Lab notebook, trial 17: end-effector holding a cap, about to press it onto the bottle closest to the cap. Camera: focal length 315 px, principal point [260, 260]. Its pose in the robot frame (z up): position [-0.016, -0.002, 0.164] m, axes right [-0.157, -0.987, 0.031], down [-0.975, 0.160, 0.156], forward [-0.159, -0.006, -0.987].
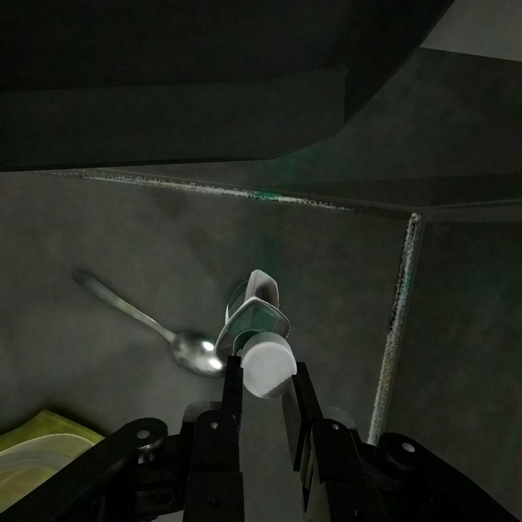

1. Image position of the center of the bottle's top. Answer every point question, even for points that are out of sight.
[252, 362]

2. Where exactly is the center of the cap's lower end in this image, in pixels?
[266, 357]

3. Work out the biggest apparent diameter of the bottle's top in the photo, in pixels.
41 px

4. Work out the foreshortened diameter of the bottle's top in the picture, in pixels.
38 px

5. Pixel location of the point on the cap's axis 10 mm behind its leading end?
[267, 364]

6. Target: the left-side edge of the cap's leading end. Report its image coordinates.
[241, 358]

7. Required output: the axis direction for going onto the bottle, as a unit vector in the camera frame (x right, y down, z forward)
[-0.03, -0.16, 0.99]

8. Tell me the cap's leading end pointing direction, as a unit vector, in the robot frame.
[-0.17, 0.01, -0.99]

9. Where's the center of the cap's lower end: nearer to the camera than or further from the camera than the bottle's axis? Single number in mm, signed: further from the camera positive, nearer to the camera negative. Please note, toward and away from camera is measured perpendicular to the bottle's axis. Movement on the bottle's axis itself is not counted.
-6.1

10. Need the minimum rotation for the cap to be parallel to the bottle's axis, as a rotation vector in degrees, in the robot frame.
[-1, -10, 0]

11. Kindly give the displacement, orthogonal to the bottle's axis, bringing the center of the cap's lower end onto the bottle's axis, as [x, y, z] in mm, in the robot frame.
[-5.4, 7.5, 0.0]

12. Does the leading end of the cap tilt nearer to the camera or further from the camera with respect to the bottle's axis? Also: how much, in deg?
Further, 9.7°

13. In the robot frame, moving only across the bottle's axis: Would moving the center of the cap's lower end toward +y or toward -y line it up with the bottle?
+y
